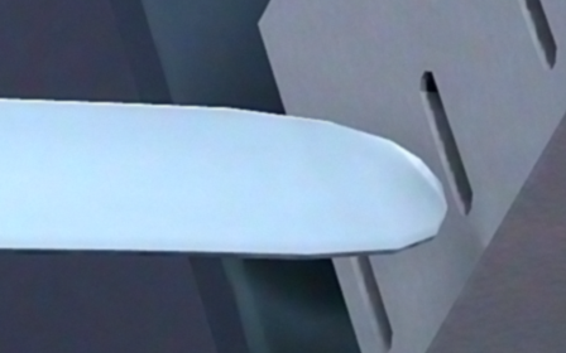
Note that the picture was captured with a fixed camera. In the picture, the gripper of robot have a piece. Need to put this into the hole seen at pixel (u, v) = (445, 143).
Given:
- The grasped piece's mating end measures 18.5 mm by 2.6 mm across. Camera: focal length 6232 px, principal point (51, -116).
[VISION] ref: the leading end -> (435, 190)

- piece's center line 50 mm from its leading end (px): (68, 179)
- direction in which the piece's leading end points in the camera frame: [0.79, 0.05, 0.61]
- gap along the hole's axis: 5.5 mm
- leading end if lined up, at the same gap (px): (400, 141)
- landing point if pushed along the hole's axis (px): (481, 192)
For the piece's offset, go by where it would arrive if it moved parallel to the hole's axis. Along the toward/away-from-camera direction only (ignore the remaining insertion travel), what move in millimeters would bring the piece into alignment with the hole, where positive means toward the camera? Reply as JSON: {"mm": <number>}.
{"mm": -9.2}
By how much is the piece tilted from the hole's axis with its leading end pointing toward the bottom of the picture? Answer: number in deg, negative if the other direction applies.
-1
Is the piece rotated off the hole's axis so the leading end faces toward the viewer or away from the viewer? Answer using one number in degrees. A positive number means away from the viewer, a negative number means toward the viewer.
15
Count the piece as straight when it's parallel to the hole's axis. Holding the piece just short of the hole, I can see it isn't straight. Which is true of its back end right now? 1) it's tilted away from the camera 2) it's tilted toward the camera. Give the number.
2
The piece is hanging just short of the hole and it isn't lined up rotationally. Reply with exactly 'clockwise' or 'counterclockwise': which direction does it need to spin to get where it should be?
clockwise
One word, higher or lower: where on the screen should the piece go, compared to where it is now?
higher
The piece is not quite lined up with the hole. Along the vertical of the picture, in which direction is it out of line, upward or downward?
Downward
